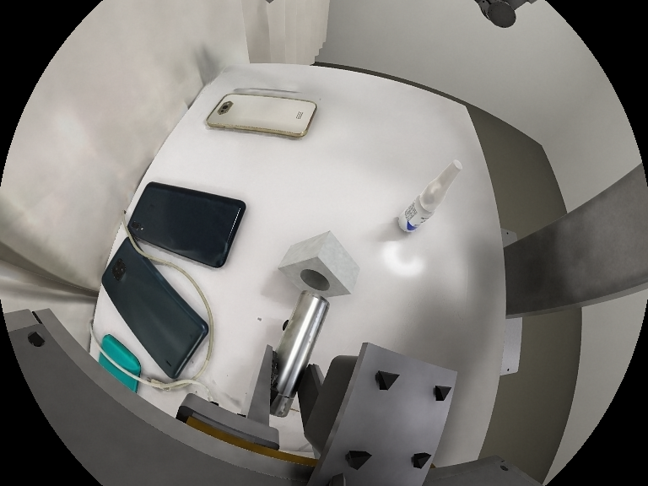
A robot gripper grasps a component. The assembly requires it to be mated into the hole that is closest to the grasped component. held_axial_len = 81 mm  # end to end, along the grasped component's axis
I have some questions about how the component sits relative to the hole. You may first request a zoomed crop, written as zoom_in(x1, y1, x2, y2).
zoom_in(210, 210, 400, 400)
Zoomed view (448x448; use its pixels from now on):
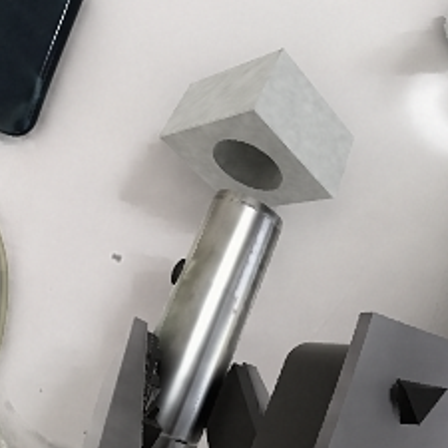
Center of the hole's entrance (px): (247, 166)
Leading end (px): (249, 209)
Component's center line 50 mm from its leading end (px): (179, 369)
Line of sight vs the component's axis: 71 degrees
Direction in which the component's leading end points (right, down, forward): [0.36, -0.76, 0.54]
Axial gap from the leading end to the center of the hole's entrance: 14.4 mm
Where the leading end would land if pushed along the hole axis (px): (266, 171)
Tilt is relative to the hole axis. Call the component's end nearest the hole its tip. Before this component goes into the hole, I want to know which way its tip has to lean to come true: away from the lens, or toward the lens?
Away from the lens
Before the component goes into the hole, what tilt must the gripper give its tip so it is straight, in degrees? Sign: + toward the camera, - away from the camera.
-9°
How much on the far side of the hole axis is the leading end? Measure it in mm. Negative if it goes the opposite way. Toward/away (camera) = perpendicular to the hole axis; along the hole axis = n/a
-1.6
